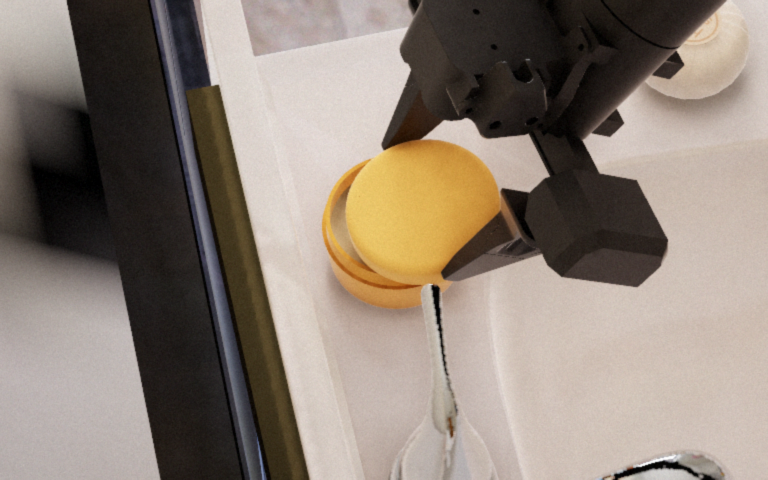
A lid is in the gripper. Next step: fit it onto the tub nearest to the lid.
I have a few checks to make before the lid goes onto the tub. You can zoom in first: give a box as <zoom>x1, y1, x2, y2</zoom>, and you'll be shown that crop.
<zoom>180, 30, 560, 410</zoom>
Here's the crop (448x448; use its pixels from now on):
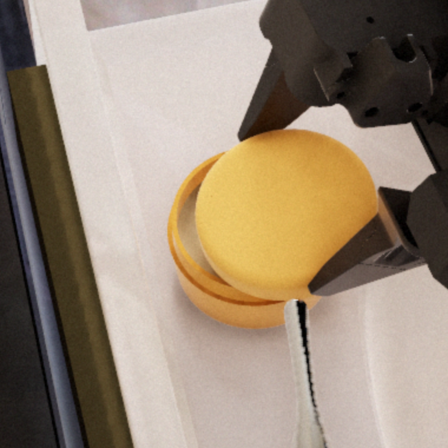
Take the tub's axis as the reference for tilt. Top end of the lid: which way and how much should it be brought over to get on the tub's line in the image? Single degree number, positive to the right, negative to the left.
6.9°
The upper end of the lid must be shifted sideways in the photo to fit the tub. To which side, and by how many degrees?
Right, 6.9°
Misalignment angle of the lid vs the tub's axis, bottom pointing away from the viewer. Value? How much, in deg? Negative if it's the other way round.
1.4
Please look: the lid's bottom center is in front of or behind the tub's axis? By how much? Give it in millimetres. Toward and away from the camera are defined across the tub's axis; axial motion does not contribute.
5.9 mm in front
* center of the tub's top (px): (254, 217)
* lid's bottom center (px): (288, 220)
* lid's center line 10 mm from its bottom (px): (285, 208)
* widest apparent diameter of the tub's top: 168 px
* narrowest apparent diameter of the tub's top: 143 px
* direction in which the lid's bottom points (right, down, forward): [0.13, 0.48, 0.87]
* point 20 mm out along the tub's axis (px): (253, 191)
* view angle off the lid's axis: 29.9 degrees
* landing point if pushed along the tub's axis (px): (288, 229)
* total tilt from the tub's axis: 7.0 degrees
